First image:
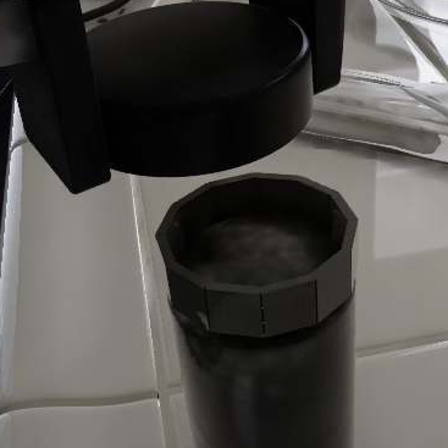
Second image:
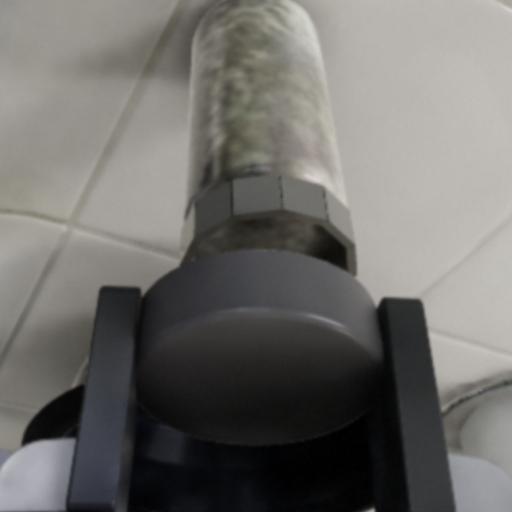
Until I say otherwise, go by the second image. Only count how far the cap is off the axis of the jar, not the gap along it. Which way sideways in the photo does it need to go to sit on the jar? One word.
right

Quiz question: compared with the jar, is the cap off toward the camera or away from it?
Toward it

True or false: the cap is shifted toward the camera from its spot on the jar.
True

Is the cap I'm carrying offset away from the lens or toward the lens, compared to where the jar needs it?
It's offset toward the lens.
